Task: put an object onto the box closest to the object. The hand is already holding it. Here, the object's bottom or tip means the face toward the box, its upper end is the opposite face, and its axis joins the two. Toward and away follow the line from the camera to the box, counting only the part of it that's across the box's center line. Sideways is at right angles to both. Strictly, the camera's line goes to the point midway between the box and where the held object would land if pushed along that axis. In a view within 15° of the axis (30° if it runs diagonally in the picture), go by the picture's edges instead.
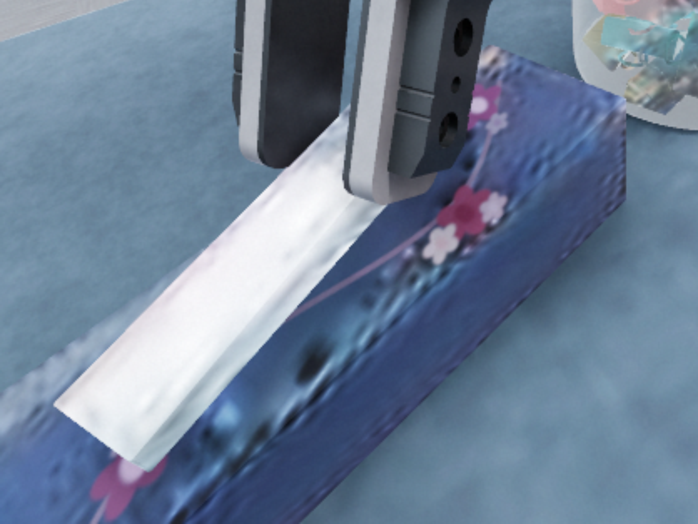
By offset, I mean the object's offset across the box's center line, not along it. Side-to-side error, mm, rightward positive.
-11.2 mm

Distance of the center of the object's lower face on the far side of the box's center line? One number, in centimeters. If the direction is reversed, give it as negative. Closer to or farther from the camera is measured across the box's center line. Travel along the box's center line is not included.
-1.27

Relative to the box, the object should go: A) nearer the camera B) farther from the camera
B
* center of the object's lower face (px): (276, 268)
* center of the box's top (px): (332, 255)
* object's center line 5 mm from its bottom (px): (267, 251)
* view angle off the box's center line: 44°
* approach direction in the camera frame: [0.16, 0.69, 0.70]
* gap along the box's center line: 1.63 cm
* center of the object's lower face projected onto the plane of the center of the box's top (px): (302, 318)
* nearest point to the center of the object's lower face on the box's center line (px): (311, 204)
